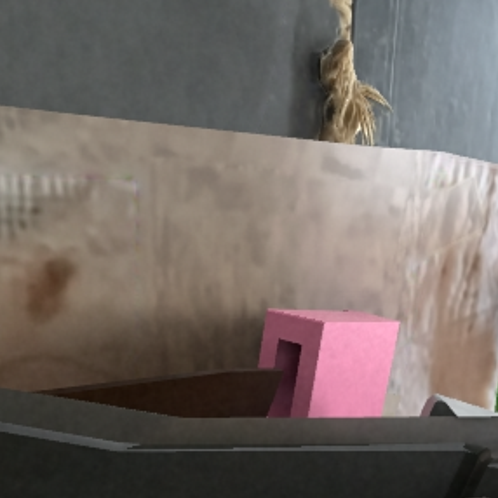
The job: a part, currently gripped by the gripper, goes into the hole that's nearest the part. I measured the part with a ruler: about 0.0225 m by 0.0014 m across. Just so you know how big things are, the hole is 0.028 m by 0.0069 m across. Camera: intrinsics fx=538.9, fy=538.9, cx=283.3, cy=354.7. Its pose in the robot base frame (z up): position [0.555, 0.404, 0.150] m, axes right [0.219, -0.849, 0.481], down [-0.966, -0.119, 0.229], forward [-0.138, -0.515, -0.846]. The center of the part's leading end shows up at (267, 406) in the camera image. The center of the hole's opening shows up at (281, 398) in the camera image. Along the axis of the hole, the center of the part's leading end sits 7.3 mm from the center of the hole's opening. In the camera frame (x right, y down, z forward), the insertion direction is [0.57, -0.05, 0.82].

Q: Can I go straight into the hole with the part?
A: No. Twist the part 13.1° counterclockwise, as seen from its tail end. Then guide it straight in.
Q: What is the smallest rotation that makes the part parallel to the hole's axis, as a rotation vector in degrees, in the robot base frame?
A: [-1, 0, 0]
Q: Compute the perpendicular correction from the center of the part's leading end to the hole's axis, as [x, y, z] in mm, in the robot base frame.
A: [0.6, 0.7, -1.4]
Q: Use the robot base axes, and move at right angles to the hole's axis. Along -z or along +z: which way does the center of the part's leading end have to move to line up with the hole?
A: -z
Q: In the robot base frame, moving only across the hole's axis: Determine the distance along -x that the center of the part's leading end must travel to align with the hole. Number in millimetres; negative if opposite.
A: -0.6
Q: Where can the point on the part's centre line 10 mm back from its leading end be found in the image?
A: (240, 413)
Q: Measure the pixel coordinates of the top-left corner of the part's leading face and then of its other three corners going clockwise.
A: (279, 367), (284, 370), (256, 444), (251, 441)
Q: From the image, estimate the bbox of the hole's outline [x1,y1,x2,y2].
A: [261, 338, 302, 457]
